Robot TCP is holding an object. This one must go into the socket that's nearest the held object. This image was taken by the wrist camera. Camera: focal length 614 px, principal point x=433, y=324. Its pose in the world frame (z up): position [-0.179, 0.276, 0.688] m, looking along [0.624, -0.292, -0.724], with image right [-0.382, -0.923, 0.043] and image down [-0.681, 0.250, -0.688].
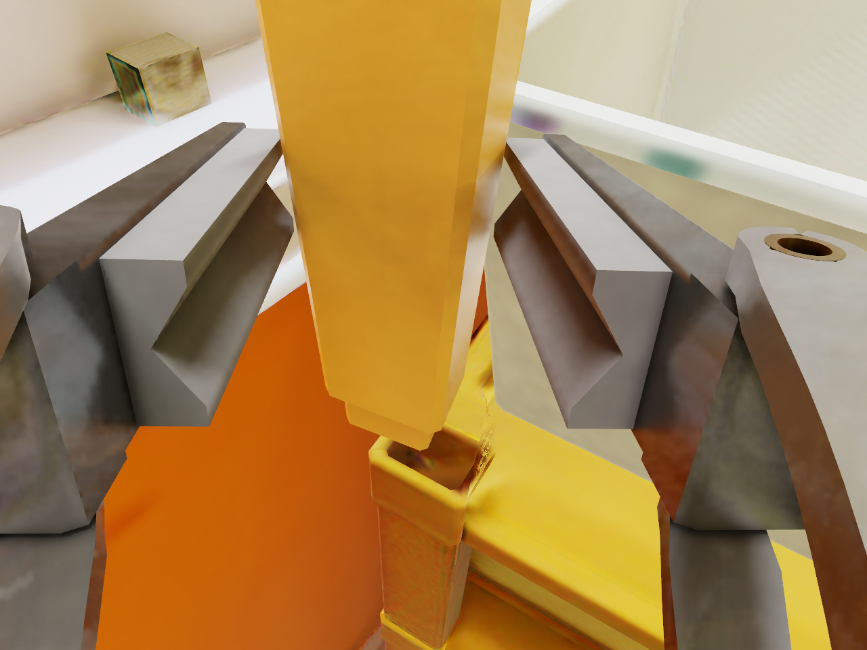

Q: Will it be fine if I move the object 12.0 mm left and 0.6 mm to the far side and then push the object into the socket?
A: No. That move goes the wrong way. Swing the object's tail end 8 deg to the far side, pivoting on its lower end. Turn it 9 deg clockwise, as seen from its tail end. Shift the object 12.0 mm right and 0.6 mm to the far side. Then slide it straight in.
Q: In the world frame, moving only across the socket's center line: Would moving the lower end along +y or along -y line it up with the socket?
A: -y
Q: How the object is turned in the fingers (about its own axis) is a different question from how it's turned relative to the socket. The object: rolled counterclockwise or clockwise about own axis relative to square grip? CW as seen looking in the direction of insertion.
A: Clockwise
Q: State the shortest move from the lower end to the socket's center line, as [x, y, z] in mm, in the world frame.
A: [-4.2, -11.2, 0.0]
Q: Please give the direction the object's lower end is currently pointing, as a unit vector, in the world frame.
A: [0.13, -0.05, -0.99]
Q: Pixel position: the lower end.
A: x=395, y=414
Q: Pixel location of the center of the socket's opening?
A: x=432, y=453
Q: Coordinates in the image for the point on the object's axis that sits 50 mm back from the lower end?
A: x=395, y=315
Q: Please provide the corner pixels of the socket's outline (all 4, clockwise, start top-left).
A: x=410, y=416, x=481, y=452, x=456, y=493, x=382, y=453
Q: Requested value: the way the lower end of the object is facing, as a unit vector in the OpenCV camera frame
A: [-0.05, 0.58, 0.81]
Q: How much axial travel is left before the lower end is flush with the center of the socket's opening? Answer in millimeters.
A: 21.9 mm
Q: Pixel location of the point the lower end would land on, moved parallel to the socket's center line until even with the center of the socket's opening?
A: x=395, y=453
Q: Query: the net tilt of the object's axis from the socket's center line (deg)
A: 8 deg
